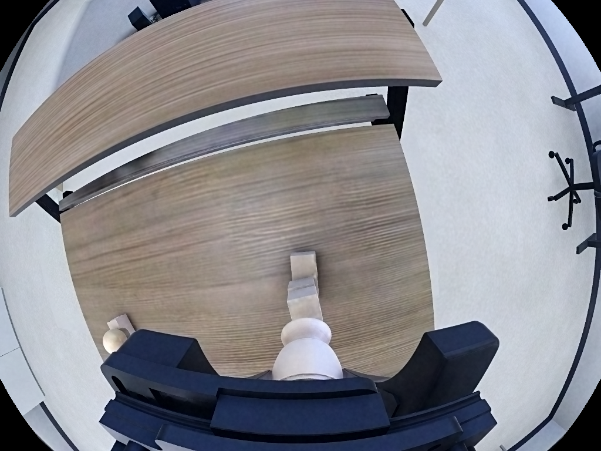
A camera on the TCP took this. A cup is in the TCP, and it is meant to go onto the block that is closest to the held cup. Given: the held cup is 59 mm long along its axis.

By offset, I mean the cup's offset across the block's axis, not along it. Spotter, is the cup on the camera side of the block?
No
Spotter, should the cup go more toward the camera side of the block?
Yes
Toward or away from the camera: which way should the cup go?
Toward the camera
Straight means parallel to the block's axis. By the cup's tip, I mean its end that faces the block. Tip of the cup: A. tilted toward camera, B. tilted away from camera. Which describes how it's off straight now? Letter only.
A
